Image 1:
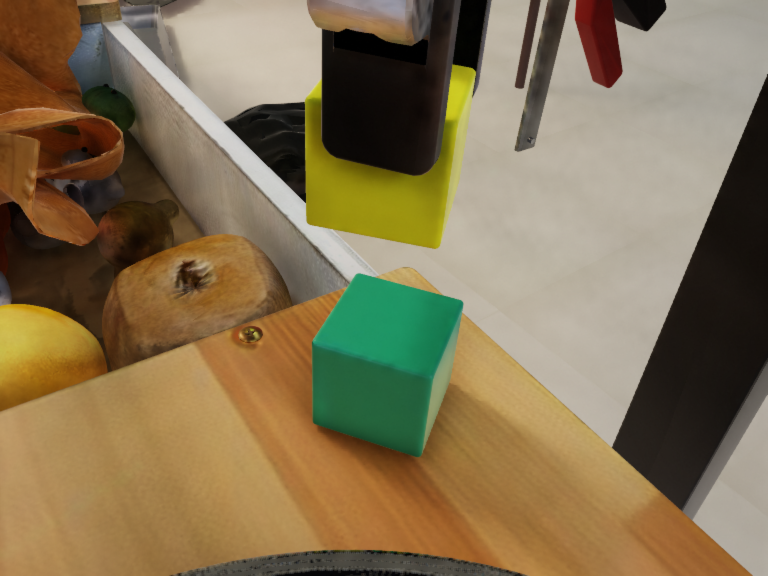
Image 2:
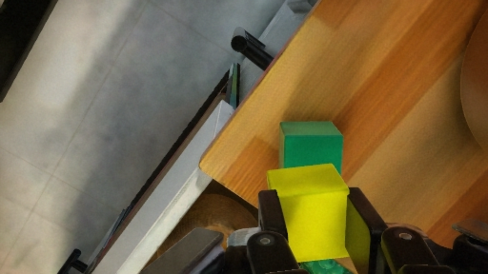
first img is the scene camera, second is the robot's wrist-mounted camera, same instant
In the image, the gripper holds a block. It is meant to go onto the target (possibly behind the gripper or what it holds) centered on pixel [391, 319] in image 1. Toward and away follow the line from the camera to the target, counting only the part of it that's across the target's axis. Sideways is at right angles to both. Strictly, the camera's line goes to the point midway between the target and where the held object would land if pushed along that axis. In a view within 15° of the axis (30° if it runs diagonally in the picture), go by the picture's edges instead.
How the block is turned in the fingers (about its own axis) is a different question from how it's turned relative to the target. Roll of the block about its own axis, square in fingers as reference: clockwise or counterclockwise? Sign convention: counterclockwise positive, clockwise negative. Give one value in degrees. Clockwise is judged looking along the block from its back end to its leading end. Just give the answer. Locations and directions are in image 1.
5
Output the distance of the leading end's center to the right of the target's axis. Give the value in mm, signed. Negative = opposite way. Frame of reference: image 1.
-3.3
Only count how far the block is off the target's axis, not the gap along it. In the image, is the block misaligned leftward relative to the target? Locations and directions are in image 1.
Yes
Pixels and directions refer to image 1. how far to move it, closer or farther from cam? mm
closer, 10.5 mm
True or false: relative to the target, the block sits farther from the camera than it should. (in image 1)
True
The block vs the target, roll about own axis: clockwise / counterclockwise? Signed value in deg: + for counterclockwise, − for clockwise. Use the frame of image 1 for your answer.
6
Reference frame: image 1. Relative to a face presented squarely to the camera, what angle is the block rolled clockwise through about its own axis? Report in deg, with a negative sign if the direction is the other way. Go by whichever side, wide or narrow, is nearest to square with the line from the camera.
11
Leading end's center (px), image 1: (386, 203)
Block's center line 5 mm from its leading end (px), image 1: (388, 184)
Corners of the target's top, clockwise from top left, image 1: (357, 270), (464, 299), (432, 377), (310, 341)
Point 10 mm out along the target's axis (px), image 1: (394, 286)
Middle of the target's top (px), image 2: (313, 163)
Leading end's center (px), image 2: (301, 196)
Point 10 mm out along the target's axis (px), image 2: (316, 170)
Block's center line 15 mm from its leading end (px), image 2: (307, 211)
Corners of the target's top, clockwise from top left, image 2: (285, 136), (343, 135), (340, 190), (283, 190)
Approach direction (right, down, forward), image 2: [-0.01, -0.29, 0.96]
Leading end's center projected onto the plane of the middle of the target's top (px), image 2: (294, 175)
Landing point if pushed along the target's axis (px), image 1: (380, 290)
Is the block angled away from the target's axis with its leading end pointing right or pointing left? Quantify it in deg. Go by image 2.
1° left
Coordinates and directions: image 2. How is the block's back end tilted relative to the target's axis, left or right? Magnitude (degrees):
1° right
